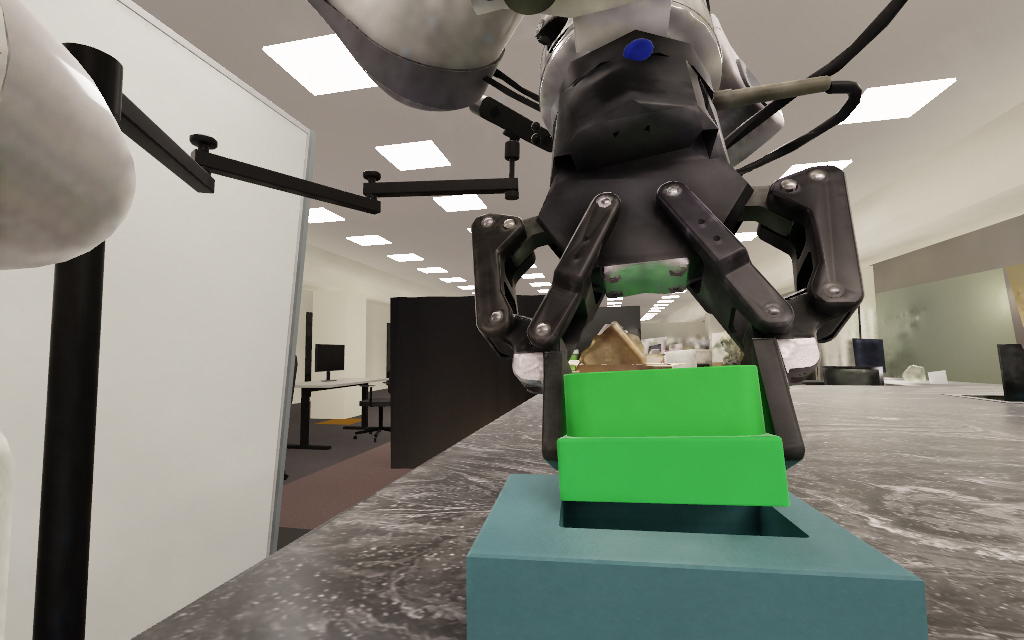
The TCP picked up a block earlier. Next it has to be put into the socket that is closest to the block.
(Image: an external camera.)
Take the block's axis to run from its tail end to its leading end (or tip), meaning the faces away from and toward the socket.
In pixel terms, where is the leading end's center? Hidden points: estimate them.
(665,492)

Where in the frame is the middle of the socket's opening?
(667,509)

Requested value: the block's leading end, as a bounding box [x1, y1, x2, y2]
[559, 481, 791, 507]

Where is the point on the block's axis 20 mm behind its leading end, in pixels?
(659,428)

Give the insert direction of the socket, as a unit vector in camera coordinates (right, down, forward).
[0.01, 1.00, -0.07]

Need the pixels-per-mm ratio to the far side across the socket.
1.1

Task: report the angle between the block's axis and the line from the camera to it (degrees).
79

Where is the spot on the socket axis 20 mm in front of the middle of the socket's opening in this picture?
(665,445)

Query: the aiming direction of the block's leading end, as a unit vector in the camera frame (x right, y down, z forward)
[0.04, 0.98, -0.17]

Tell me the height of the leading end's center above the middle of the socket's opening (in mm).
5

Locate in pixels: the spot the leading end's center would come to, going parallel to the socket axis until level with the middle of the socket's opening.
(665,507)

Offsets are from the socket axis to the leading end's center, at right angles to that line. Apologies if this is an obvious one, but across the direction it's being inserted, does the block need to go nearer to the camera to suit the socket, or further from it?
nearer

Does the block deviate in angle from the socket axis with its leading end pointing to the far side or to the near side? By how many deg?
5° to the near side

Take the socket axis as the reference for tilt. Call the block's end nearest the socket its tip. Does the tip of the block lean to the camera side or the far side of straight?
It leans to the camera side, by 5°.

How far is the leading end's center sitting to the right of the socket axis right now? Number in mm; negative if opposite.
-1

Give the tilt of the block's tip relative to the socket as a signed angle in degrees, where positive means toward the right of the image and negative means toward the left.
+3°

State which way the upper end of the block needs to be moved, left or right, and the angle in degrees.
Right, 3 degrees

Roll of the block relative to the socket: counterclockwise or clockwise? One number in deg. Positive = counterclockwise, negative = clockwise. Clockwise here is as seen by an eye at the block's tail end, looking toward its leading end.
-8
